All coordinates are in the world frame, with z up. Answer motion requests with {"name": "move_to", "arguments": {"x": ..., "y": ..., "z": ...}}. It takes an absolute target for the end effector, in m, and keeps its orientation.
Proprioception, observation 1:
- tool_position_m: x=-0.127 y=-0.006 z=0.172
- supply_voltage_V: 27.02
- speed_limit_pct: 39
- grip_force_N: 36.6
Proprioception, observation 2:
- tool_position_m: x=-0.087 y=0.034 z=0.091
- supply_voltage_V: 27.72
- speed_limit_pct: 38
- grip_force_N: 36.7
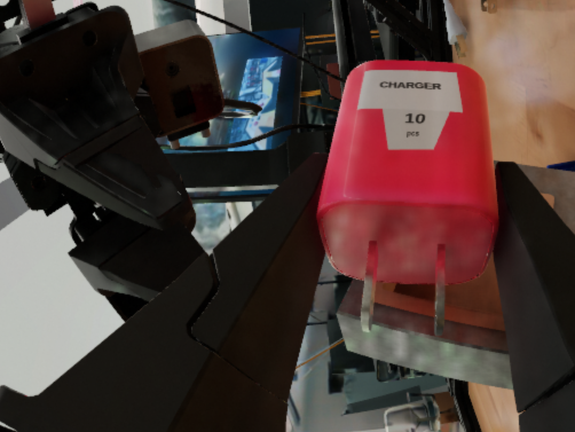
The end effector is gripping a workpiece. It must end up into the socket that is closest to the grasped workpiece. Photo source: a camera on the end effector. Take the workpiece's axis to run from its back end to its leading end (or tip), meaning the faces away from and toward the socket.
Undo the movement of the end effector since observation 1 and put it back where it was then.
{"name": "move_to", "arguments": {"x": -0.127, "y": -0.006, "z": 0.172}}

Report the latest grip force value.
36.7 N
